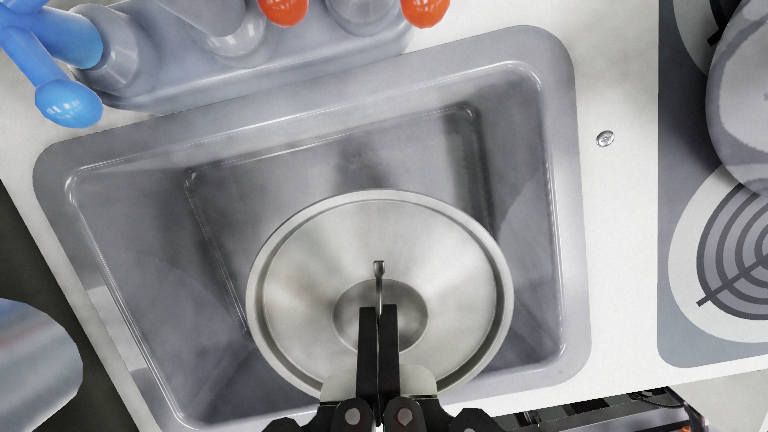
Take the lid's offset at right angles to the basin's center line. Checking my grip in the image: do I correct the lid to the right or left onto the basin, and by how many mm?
Left, 26.7 mm

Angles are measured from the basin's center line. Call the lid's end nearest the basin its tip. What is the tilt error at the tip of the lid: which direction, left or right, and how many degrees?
Left, 2°

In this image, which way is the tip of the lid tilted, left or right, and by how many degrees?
Left, 2 degrees

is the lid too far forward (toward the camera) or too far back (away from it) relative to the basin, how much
too far back, 5.1 mm

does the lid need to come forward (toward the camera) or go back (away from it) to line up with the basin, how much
forward, 5.1 mm

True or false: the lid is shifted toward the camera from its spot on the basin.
False

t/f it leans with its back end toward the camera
false

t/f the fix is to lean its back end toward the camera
true
